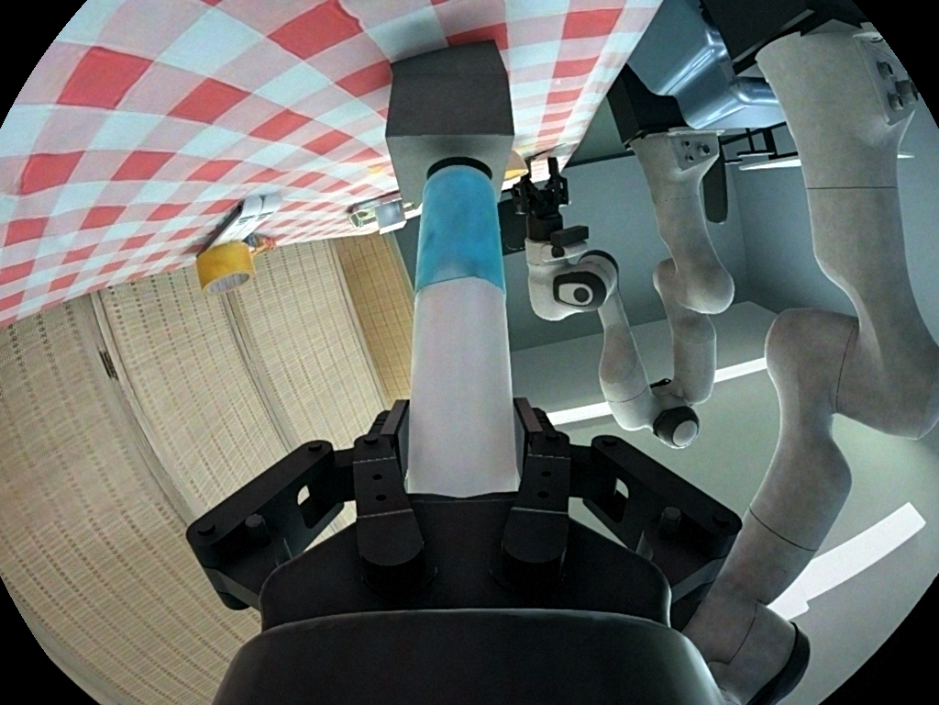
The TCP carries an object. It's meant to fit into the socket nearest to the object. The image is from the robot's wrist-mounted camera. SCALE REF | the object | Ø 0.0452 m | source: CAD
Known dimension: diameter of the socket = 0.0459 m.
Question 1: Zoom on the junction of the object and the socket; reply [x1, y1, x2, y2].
[230, 70, 640, 480]
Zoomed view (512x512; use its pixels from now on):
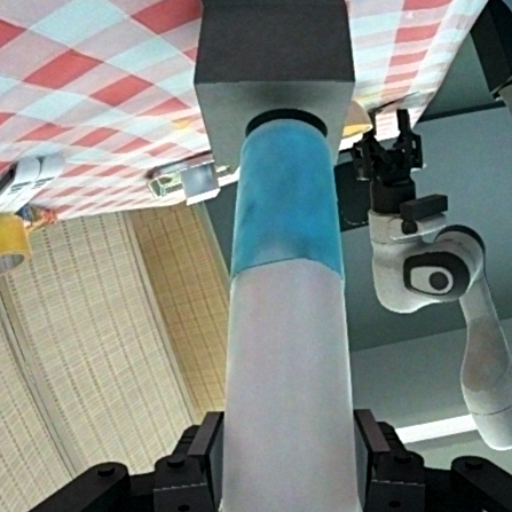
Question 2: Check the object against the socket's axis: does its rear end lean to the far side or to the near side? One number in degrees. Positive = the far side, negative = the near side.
-20
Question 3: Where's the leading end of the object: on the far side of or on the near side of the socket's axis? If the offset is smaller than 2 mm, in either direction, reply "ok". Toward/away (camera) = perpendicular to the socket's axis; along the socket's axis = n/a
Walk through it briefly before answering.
Leading end at (285, 151), socket at (286, 132)
Gap along the axis ≈ 22.3 mm
Pushed straight in, it lands at (285, 116)
Its miss has a component of 15.7 px to the near side
Scale that way ≈ 1.01 px/mm
Offset = 15.7 / 1.01 = 15.5 mm
So: near side
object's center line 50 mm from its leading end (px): (286, 223)
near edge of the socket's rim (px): (285, 108)
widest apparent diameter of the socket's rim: 83 px
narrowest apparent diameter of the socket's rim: 44 px
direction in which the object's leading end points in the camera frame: [-0.02, -0.91, 0.42]
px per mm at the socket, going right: 1.8
